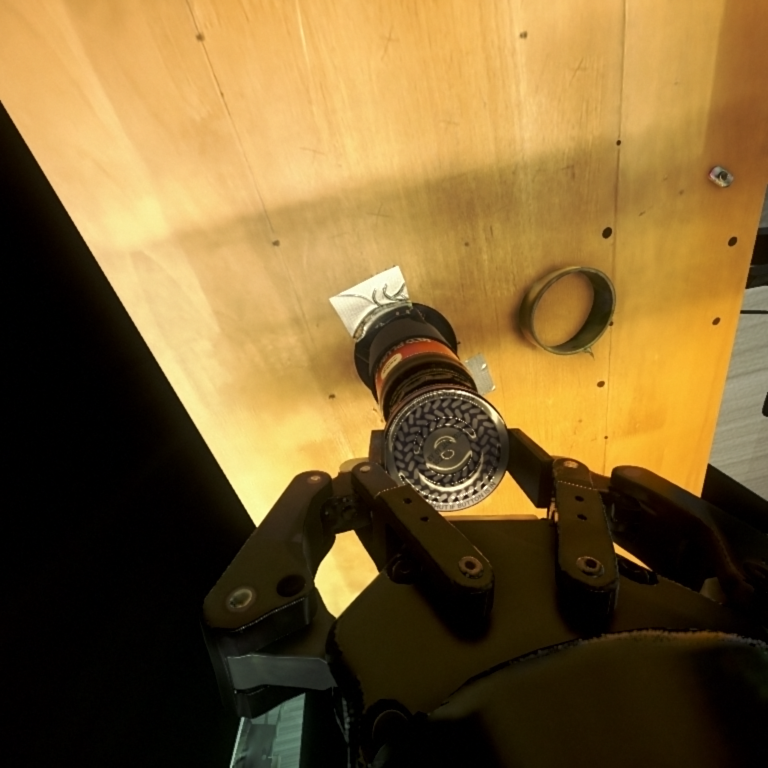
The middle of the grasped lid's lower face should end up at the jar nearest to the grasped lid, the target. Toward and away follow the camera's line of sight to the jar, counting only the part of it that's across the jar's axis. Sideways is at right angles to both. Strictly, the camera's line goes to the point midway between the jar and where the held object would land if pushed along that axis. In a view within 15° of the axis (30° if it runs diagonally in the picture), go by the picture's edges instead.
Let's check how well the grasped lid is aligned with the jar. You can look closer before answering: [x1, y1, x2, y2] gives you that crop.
[330, 360, 550, 580]
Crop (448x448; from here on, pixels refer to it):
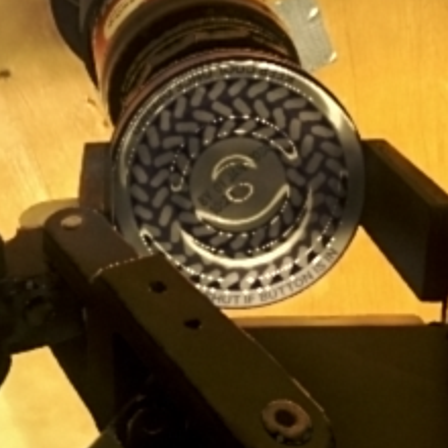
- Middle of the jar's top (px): (220, 123)
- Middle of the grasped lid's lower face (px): (231, 174)
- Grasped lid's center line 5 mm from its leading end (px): (235, 180)
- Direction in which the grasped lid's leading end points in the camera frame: [-0.01, -0.10, 0.99]
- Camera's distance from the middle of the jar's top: 20.2 cm
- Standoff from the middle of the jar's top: 33.9 mm
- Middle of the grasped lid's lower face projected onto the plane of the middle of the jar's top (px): (202, 111)

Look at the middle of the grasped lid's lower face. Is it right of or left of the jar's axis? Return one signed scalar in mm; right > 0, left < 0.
-3.3

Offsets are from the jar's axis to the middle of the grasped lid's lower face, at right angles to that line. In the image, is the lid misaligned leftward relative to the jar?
Yes

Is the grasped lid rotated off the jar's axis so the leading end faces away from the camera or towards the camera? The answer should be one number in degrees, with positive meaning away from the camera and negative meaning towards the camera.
17

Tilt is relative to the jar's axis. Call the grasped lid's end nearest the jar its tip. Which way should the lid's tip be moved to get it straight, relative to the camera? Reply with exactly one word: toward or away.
toward

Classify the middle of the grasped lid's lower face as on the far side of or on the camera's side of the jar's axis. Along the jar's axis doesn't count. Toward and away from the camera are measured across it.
Camera's side

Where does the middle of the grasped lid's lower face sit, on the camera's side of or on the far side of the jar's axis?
Camera's side

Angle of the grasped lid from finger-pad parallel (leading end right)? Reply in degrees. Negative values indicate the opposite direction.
-1
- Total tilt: 18 degrees
